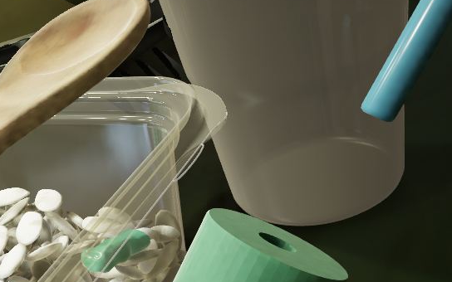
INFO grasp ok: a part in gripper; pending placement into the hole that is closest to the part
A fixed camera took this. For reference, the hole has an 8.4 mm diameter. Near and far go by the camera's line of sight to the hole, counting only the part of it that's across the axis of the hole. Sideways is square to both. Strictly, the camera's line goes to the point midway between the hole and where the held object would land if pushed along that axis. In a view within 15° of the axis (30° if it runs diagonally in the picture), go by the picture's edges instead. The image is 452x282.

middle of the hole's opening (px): (277, 242)
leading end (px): (375, 117)
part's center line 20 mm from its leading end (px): (430, 20)
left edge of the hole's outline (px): (258, 232)
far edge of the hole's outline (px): (279, 238)
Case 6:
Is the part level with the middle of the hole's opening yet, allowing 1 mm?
no
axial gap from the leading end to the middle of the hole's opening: 30.5 mm
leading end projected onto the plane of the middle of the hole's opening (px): (302, 250)
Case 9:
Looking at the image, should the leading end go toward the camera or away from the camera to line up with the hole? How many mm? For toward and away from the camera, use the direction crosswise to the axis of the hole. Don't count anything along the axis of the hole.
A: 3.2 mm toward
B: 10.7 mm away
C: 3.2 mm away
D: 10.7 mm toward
A
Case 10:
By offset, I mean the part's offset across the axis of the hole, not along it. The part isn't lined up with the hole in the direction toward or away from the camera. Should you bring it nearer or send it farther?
Nearer
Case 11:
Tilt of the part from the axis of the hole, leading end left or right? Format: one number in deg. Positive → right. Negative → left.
-1
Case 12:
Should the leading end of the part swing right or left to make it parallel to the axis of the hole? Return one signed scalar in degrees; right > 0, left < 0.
1
